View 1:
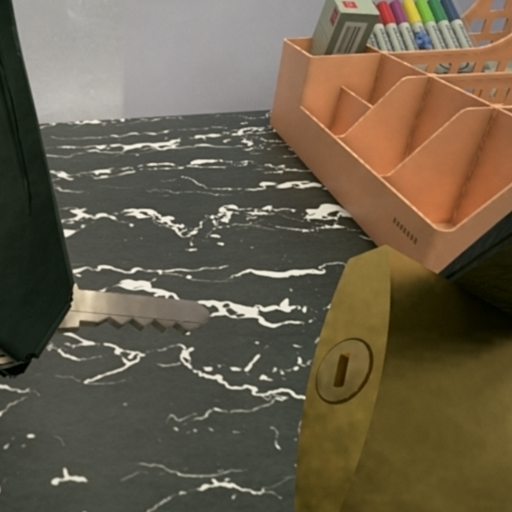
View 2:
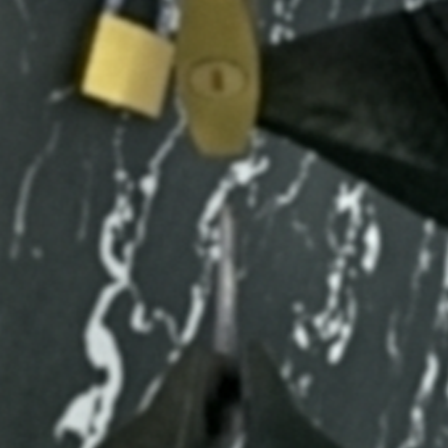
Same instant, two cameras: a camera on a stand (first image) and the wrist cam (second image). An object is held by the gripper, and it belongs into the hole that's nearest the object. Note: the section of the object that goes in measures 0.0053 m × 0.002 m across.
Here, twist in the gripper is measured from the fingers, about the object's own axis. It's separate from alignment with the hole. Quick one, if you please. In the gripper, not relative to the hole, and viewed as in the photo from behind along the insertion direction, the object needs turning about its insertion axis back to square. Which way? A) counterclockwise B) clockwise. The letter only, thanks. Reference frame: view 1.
B
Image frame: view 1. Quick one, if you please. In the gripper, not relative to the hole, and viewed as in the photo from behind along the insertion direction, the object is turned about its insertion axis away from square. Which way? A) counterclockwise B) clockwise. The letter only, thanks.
A
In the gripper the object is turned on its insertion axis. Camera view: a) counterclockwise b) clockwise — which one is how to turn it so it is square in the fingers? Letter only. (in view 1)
b
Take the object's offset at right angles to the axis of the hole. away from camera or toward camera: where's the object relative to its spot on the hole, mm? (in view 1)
toward camera, 3.8 mm
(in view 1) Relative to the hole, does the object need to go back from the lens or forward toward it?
Back from the lens, 3.8 mm.
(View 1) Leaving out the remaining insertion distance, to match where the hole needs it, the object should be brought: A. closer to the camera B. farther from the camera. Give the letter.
B
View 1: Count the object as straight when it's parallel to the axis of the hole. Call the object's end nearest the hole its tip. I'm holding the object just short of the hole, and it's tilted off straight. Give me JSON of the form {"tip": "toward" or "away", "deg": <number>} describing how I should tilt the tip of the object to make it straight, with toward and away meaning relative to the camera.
{"tip": "toward", "deg": 9}
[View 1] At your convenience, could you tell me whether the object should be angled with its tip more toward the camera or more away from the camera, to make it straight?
Toward
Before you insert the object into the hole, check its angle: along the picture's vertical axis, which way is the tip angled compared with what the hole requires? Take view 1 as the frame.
Up
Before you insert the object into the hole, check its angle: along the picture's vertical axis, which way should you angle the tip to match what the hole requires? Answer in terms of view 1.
Down
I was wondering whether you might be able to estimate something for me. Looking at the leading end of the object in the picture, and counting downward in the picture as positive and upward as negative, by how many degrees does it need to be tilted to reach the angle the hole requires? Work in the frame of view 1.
+20°
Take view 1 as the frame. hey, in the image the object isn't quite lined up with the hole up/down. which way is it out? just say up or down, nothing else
down
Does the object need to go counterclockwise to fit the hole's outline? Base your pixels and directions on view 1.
No
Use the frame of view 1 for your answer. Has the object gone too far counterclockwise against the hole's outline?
Yes
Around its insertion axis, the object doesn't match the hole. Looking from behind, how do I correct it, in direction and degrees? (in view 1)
Clockwise by 12°
